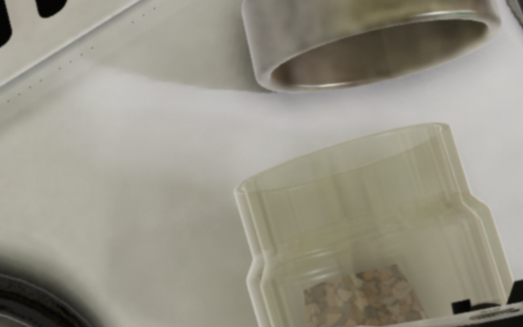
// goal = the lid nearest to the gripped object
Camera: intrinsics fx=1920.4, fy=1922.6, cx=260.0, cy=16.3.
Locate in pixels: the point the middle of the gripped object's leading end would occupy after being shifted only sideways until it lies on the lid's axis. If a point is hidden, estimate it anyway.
(401, 150)
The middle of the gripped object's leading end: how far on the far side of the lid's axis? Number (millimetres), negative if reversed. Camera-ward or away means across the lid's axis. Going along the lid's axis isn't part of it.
-6.0
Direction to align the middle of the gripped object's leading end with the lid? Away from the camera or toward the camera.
Away
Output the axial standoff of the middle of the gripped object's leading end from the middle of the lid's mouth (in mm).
17.0
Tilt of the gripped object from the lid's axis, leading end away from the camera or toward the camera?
Toward
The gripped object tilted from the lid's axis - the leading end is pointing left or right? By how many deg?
4 degrees left
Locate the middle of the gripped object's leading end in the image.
(341, 158)
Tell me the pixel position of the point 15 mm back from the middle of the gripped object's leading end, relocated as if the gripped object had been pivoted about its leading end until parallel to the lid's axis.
(361, 245)
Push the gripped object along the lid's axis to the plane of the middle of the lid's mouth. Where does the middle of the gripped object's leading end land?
(319, 62)
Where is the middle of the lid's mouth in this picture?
(379, 56)
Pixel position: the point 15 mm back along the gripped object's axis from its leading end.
(368, 244)
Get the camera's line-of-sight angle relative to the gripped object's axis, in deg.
82
